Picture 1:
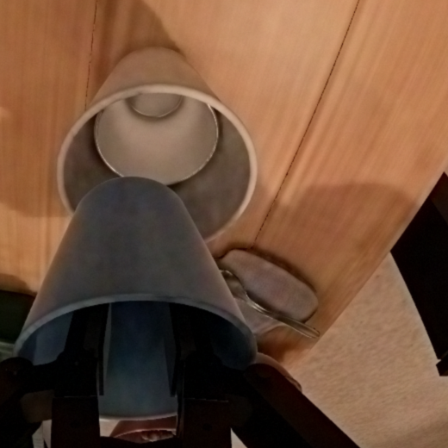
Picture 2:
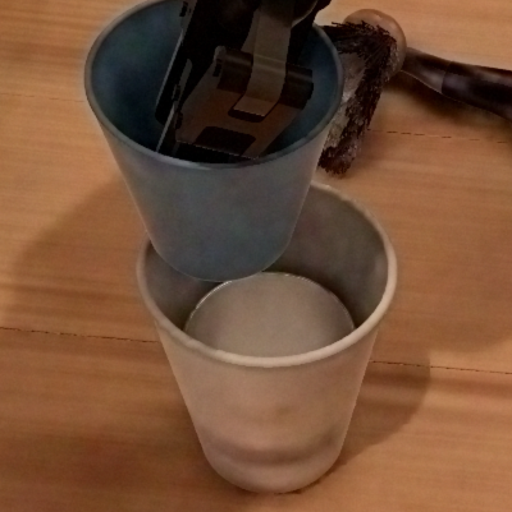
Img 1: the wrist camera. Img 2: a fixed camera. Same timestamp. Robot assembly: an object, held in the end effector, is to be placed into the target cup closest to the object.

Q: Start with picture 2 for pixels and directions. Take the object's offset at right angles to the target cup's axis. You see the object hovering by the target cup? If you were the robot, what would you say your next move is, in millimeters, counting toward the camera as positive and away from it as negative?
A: +12.0 mm
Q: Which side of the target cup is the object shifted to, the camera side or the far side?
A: The far side, 12.0 mm.
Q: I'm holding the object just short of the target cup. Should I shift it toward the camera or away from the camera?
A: I should shift it toward the camera.
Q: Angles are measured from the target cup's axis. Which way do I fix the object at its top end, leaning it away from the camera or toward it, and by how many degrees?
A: Away from the camera, 3°
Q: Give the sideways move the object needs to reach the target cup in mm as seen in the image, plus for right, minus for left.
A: +16.5 mm
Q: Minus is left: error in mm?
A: -16.5 mm
